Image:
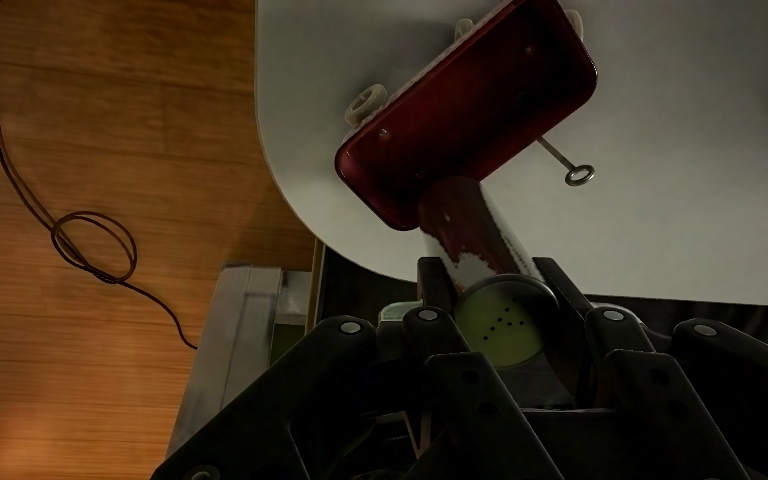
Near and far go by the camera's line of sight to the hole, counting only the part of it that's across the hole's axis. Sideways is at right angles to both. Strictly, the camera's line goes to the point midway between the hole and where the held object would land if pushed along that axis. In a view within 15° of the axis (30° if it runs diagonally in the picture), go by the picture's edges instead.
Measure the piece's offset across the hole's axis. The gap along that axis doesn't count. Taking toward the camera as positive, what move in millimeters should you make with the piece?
30 mm
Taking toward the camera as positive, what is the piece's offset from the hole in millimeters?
-30 mm
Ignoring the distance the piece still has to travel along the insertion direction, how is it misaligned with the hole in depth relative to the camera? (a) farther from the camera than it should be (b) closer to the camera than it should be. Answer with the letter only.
a
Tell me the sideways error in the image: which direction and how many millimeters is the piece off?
Left, 18 mm
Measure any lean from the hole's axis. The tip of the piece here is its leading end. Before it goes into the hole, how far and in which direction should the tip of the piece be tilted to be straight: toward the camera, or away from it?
7.0° toward the camera
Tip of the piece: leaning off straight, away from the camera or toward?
Away
